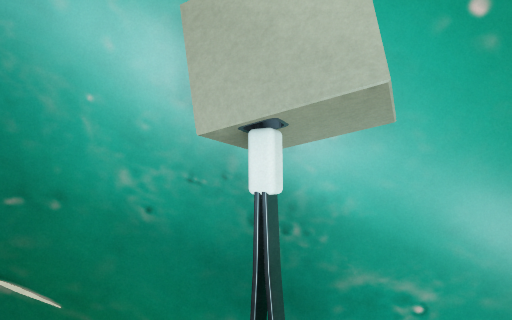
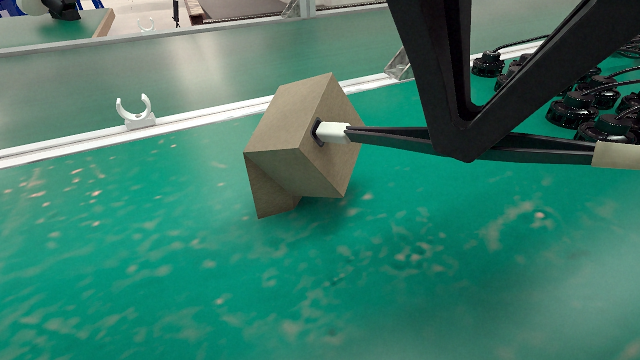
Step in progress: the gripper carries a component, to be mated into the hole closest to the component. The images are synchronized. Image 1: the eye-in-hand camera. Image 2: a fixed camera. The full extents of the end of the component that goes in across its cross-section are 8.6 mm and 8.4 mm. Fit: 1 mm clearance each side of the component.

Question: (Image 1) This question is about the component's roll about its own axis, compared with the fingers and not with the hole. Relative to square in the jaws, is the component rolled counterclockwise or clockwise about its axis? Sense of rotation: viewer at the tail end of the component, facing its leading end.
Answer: counterclockwise
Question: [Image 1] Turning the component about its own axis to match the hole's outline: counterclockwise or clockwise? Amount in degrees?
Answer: clockwise, 2°
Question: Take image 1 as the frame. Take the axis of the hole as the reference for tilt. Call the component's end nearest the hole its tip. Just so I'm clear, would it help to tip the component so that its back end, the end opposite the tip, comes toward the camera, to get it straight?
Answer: Yes
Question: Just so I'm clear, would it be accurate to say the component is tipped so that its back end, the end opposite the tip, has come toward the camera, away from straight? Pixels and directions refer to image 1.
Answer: No
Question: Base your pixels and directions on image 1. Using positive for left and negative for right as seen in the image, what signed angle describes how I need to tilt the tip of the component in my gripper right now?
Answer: 8°
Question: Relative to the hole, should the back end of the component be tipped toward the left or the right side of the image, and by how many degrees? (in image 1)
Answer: Toward the right side, 8 degrees
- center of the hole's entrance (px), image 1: [263, 126]
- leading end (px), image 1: [265, 129]
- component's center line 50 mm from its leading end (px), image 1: [267, 303]
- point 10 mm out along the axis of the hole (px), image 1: [269, 159]
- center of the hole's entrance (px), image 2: [319, 132]
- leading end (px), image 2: [321, 131]
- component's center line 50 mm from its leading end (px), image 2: [409, 139]
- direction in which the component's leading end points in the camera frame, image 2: [-0.74, -0.17, 0.65]
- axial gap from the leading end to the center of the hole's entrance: 1 mm
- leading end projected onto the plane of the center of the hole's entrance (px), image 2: [319, 131]
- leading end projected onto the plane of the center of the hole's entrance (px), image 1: [264, 126]
